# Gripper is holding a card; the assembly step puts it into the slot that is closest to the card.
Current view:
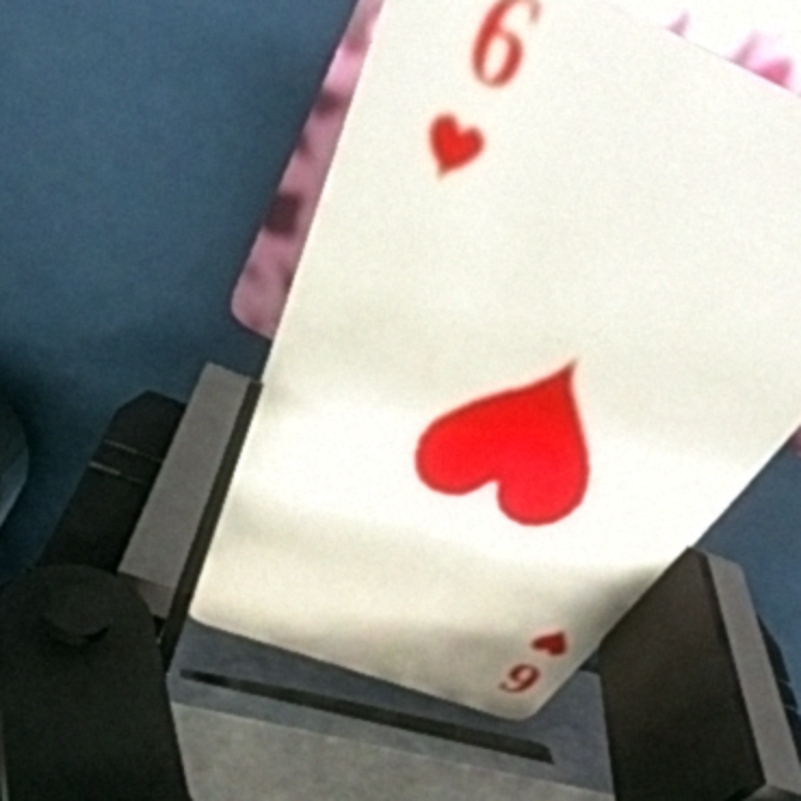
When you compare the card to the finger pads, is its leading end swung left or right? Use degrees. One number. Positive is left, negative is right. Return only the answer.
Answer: 0.0
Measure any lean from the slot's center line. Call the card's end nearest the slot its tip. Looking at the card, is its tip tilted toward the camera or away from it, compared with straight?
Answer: away
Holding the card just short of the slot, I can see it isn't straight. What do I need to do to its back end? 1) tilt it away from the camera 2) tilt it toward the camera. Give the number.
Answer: 1
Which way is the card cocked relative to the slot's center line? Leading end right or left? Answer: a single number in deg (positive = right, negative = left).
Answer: -9.4
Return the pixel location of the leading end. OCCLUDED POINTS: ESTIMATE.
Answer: [361, 672]
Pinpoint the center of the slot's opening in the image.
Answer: [369, 712]
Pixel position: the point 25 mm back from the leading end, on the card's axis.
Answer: [426, 562]
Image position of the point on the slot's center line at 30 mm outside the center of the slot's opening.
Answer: [425, 545]
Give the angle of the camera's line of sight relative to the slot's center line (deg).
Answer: 55.6
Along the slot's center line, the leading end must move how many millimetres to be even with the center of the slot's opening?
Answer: 6 mm
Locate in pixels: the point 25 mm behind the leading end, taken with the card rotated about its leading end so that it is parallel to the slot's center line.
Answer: [406, 527]
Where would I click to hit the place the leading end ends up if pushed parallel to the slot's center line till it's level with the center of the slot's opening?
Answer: [350, 705]
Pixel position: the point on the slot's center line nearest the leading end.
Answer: [380, 679]
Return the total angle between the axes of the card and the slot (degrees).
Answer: 17.7
